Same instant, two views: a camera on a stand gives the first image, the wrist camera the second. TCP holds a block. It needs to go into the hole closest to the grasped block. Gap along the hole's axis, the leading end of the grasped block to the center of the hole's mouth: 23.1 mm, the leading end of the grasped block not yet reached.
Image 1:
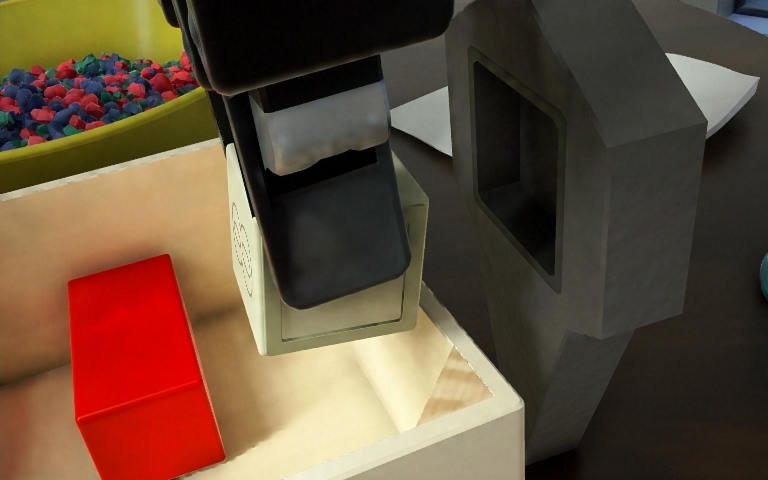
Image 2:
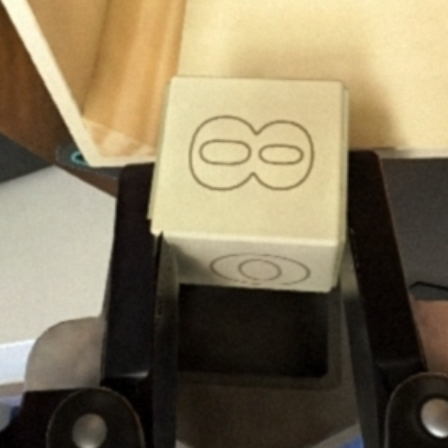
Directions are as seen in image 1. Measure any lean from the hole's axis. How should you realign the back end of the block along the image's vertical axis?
Tilt it down
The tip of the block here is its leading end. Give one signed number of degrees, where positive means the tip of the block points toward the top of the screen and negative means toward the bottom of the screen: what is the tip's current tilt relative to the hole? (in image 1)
-7
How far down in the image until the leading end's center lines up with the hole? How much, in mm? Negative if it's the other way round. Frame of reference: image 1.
-5.5
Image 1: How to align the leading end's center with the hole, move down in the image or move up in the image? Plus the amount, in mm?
5.5 mm up
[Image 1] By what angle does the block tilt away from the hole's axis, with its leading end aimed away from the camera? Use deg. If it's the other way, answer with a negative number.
5
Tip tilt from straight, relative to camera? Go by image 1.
5° away from the camera.
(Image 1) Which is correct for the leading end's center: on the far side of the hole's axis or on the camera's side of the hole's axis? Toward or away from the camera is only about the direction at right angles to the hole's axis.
Far side
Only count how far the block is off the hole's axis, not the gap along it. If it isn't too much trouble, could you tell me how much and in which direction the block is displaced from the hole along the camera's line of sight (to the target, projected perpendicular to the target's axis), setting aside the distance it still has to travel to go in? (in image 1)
6.1 mm away from the camera
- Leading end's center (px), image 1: (397, 226)
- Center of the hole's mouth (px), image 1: (512, 165)
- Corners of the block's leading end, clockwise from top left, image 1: (376, 124), (433, 199), (420, 334), (370, 246)
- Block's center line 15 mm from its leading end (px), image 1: (321, 236)
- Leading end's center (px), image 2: (258, 216)
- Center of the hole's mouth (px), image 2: (248, 300)
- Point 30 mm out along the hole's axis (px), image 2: (243, 236)
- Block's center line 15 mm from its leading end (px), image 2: (256, 187)
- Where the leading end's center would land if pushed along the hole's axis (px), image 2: (259, 267)
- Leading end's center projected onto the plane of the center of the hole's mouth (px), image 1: (508, 196)
